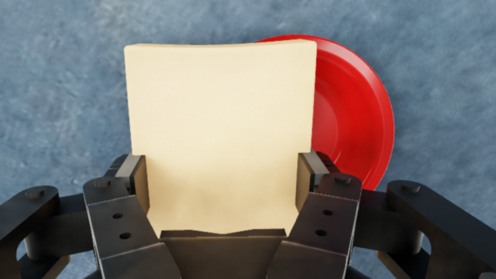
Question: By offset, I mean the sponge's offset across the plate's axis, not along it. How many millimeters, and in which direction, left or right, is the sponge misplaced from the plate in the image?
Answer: 31 mm, left
